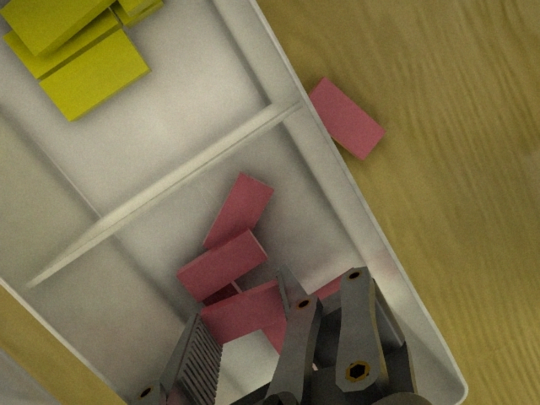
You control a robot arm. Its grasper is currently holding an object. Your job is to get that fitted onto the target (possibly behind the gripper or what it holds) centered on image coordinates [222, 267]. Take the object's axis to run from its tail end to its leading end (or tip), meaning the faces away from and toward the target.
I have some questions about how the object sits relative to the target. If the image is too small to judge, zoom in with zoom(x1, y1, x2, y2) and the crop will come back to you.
zoom(90, 155, 340, 405)
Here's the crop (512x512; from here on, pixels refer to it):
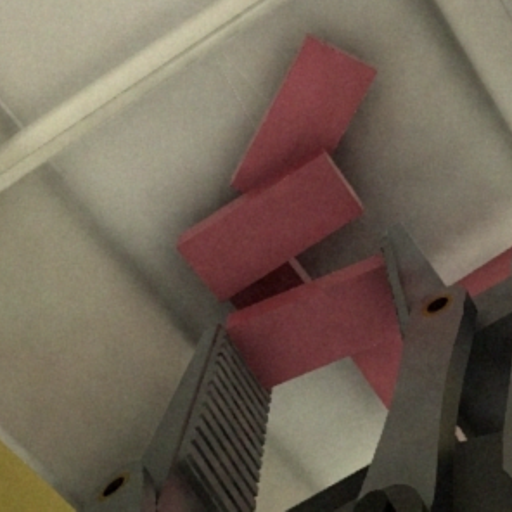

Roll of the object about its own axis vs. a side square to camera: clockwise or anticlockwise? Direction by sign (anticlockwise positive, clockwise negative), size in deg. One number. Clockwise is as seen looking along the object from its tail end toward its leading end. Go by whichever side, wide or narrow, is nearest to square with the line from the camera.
18.9

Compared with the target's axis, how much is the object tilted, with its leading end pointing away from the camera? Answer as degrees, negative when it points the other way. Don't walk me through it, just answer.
4.3

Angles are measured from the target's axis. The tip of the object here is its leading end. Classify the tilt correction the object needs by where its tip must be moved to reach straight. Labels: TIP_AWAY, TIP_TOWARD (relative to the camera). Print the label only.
TIP_TOWARD

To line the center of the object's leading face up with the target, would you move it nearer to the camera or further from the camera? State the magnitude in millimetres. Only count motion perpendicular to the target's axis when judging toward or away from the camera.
24 mm nearer

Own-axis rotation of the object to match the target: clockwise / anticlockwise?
Anticlockwise

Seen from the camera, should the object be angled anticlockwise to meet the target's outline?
Yes

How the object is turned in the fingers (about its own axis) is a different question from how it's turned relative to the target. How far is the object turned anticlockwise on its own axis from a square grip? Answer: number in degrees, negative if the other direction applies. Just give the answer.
-7.9

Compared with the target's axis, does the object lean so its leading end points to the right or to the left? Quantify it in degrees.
1.9 deg right

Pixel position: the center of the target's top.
(271, 230)

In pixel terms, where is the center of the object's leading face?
(323, 313)

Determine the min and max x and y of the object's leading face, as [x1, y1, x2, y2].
[228, 249, 415, 377]

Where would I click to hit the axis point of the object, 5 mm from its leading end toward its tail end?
(323, 323)

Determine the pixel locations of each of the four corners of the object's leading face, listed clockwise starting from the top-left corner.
(228, 314), (389, 249), (415, 313), (258, 377)

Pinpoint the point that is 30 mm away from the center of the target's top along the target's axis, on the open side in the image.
(269, 292)

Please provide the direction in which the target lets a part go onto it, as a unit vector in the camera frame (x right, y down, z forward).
[-0.13, -0.26, 0.96]

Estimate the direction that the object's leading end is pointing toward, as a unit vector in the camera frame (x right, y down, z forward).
[-0.09, -0.19, 0.98]

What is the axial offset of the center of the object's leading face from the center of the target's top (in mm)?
4

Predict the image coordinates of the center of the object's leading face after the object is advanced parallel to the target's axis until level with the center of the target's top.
(322, 305)

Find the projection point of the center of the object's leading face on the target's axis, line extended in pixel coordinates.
(270, 236)
